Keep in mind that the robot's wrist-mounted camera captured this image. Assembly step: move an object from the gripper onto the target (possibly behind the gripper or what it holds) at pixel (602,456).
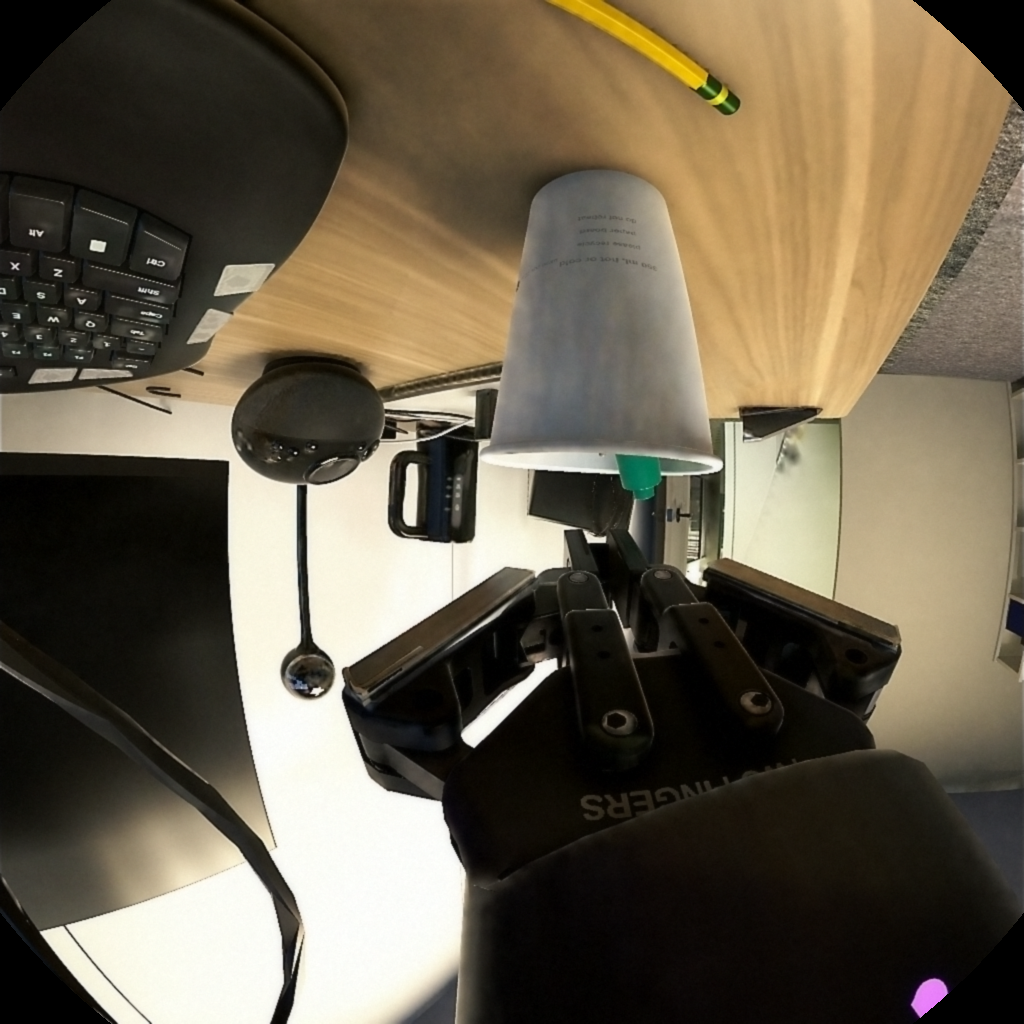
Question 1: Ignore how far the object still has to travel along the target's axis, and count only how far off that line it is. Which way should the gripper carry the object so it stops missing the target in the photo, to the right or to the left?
It should carry it to the right.

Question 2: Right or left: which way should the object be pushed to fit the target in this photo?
It should be pushed to the right.

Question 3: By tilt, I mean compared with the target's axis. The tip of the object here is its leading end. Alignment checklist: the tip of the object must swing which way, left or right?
right

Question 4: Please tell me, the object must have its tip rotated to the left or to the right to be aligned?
To the right.

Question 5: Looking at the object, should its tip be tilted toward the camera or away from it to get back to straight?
toward

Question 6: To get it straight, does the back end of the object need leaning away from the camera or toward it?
Away from the camera
